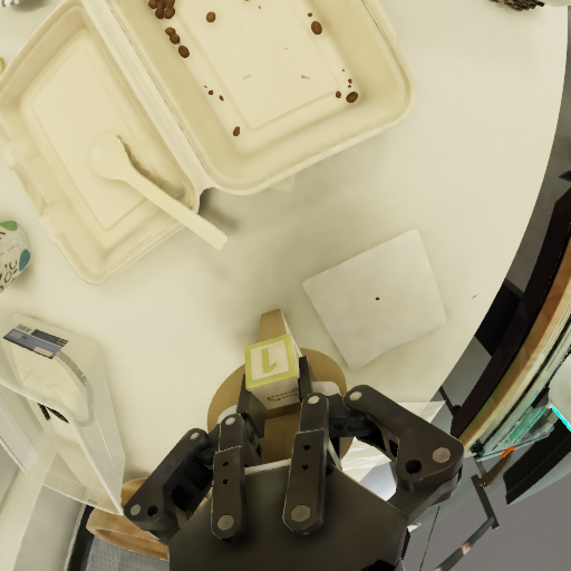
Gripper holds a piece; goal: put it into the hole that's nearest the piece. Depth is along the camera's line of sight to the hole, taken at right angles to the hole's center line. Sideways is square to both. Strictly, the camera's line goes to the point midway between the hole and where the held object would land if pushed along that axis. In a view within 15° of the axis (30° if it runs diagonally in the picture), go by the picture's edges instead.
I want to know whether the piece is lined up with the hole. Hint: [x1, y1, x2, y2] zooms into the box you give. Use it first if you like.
[230, 300, 390, 460]
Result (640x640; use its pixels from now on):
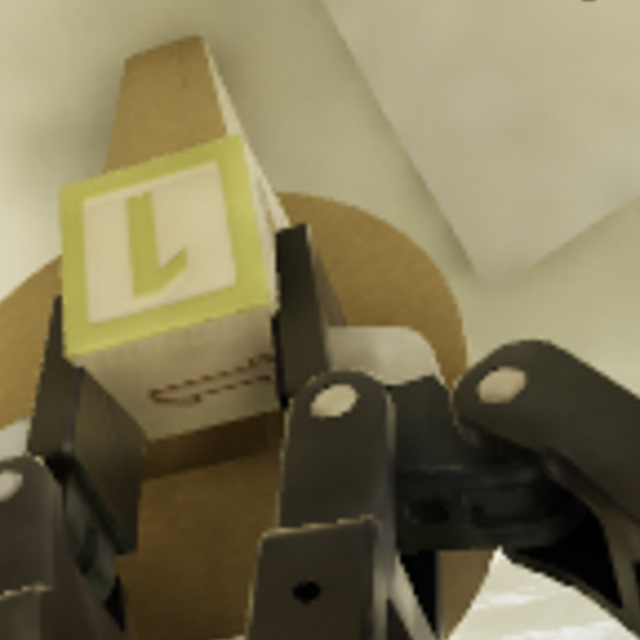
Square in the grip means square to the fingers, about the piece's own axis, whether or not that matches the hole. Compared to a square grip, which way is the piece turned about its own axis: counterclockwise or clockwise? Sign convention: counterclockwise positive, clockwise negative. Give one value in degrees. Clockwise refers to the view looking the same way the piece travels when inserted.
-1
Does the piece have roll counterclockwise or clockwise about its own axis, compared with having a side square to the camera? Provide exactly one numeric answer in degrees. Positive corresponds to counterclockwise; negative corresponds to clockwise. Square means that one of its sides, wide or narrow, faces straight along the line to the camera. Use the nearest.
-21
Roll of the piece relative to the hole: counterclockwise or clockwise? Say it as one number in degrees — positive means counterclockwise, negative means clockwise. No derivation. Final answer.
0
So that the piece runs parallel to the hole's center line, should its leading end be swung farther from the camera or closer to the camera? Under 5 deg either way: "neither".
closer
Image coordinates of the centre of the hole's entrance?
[169, 396]
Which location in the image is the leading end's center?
[226, 339]
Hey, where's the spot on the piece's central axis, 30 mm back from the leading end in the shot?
[159, 237]
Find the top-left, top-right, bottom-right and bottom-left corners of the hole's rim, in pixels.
[85, 347], [253, 302], [268, 451], [78, 495]
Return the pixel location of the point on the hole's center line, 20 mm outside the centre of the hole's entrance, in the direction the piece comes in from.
[122, 319]
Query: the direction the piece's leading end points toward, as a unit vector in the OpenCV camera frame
[0.31, 0.72, 0.62]
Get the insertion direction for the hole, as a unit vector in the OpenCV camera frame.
[0.33, 0.83, 0.46]
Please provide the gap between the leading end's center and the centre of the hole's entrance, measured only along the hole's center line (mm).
8.7 mm
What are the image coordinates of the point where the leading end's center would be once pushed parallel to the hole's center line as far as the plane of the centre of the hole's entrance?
[244, 371]
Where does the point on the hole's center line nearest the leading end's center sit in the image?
[149, 364]
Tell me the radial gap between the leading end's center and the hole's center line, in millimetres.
13.1 mm
